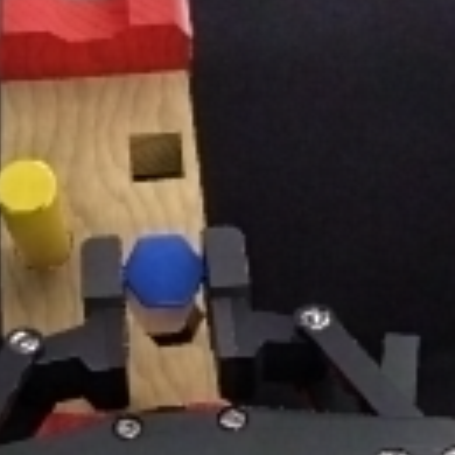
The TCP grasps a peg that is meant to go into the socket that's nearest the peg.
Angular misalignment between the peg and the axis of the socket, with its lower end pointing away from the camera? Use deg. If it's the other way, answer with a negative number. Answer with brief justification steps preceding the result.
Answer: If it were straight, the peg would be seen about 16° from end-on
It's seen about 7° from end-on
Its tail end leans 16 - 7 = 9° toward the camera, so its lower end points away from the camera
Answer: 9
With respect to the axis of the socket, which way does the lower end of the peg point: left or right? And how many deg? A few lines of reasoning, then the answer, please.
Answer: Lower end at (161, 304)
50 mm back along its center line: (163, 273)
If it were straight, that would be at (162, 237)
The difference has a component of 2.4 px right
At about 4.99 px/mm, that's 2.4 / 4.99 = 0.5 mm
Its tail end leans asin(0.5 / 50) = 1° that way, so its lower end points left
Answer: Left, 1°
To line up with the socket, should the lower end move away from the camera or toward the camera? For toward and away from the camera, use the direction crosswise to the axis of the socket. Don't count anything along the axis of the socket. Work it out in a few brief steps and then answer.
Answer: Lower end at (161, 304), socket at (171, 318)
Gap along the axis ≈ 20.4 mm
Pushed straight in, it lands at (160, 325)
Its miss has a component of 7.1 px toward the camera
Scale that way ≈ 3.46 px/mm
Offset = 7.1 / 3.46 = 2.1 mm
Answer: Away
